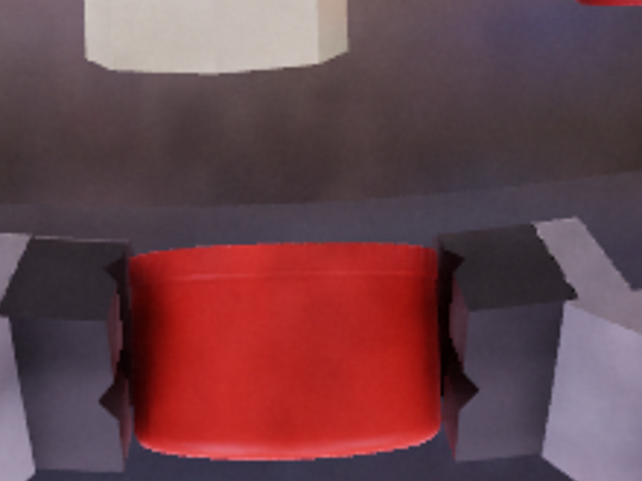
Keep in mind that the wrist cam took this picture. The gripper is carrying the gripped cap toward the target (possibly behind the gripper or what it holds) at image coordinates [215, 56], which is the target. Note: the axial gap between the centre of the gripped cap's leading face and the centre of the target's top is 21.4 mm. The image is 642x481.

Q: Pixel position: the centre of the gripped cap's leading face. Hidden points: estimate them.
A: (282, 262)
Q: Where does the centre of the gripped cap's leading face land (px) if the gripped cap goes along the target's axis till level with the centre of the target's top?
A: (274, 55)
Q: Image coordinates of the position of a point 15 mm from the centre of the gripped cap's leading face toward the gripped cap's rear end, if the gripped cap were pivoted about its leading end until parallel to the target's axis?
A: (287, 392)
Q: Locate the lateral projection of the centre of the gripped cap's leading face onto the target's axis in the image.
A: (224, 263)
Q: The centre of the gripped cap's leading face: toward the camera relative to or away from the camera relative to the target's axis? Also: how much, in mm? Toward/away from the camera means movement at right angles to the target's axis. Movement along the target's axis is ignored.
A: Hard to tell from this view: somewhere between 2 mm toward and 9 mm away. I'd look again from closer, or from another side.
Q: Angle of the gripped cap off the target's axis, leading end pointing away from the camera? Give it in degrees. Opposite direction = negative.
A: 25.6
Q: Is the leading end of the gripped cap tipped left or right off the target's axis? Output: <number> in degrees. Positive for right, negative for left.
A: 1.2
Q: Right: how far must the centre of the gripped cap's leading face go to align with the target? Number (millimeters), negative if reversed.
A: -6
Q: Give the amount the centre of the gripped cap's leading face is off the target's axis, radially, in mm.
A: 6 mm
